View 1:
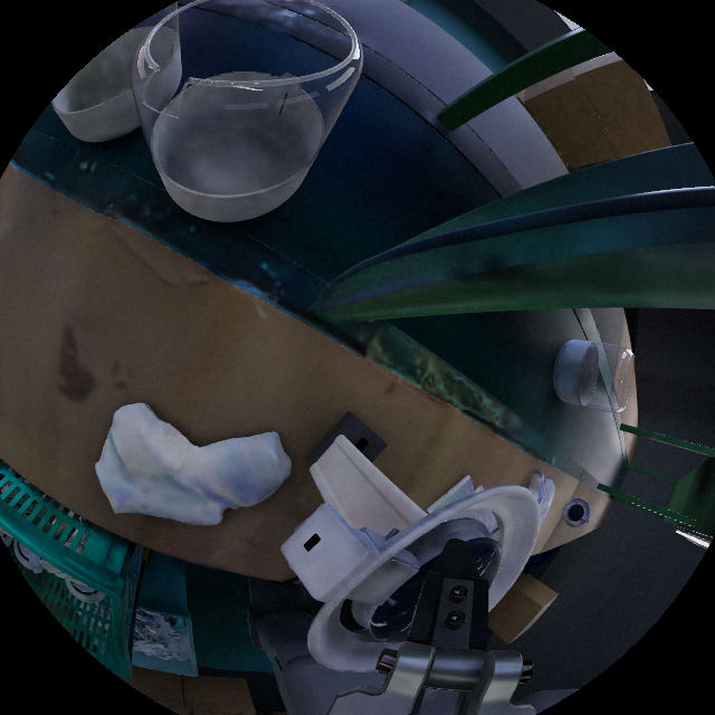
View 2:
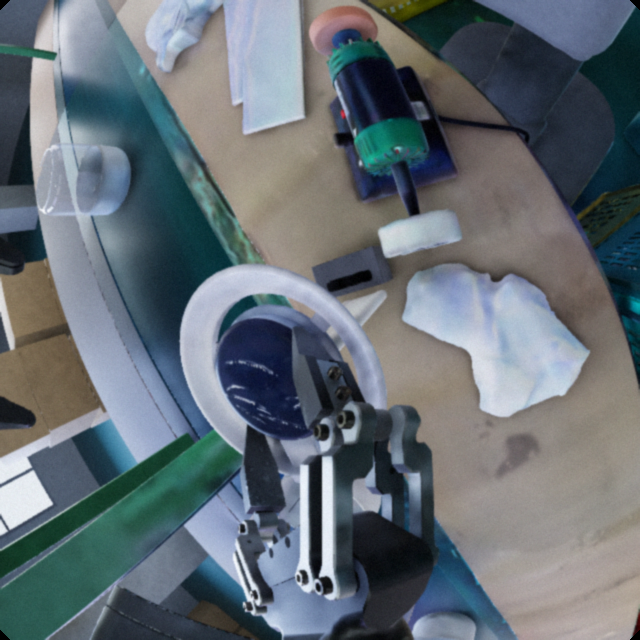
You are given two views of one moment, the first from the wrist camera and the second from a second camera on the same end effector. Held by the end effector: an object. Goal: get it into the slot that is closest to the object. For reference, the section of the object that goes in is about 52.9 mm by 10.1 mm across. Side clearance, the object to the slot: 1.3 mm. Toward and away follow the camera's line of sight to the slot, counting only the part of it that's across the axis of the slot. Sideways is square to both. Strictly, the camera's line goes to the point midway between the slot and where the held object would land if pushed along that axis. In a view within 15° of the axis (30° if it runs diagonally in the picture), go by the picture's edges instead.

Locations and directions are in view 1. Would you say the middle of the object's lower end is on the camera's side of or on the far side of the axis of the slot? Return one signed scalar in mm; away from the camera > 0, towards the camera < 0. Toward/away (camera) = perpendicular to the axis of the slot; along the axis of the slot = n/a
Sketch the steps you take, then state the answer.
View 1: leading end at (327, 454), slot at (349, 458)
View 2: leading end at (364, 300), slot at (348, 281)
Let g be the gap along the axis, d the offset away from view 1's camera, and s the offset to the right in view 1
s ≈ -16.0 mm
In view 1 it looks -17.9 mm out along the axis: 0.59 g + 0.81 d + 0.04 s = -17.9
In view 2 it looks 25.2 mm across the axis (down is positive): -0.98 d - 0.2 s = 25.2
Solving: g = 1.6 mm, d = -22.4 mm
Final answer: -22.4
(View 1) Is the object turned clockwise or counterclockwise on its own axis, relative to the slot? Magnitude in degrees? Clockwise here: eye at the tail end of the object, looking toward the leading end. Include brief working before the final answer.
Across its leading end, its midline runs from (311, 472) to (343, 435)
Matched to the slot, that would run from (310, 472) to (344, 435)
So it's rolled about 2° counterclockwise
Final answer: 2° counterclockwise
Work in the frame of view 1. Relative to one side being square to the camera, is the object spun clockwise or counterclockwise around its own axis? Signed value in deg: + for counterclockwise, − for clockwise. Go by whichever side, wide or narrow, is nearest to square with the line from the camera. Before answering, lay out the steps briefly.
Across its leading end, its midline runs from (311, 472) to (343, 435)
Square to the camera, that would run from (306, 468) to (348, 440)
So it's rolled about 17° counterclockwise
Final answer: 17
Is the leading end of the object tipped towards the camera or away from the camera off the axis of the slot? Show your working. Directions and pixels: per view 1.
If it were straight, the object would be seen about 32° from end-on
It's seen about 28° from end-on
Its tail end leans 32 - 28 = 4° towards the camera, so its leading end points away from the camera
Final answer: away
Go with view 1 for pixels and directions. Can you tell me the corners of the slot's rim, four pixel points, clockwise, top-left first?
(363, 436), (370, 442), (336, 478), (328, 473)
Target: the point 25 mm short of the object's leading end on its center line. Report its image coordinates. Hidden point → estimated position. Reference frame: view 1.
(334, 464)
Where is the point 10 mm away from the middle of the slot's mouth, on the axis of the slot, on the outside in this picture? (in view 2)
(345, 282)
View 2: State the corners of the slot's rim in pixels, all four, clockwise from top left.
(325, 282), (369, 268), (373, 279), (328, 293)
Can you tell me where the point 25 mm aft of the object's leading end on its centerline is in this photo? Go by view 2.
(358, 305)
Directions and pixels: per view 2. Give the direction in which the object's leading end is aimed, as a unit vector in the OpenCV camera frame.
[0.39, -0.29, 0.87]
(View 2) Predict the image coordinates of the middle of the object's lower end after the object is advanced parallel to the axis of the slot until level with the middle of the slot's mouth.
(364, 299)
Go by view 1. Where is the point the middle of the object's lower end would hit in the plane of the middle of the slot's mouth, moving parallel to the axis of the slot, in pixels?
(327, 453)
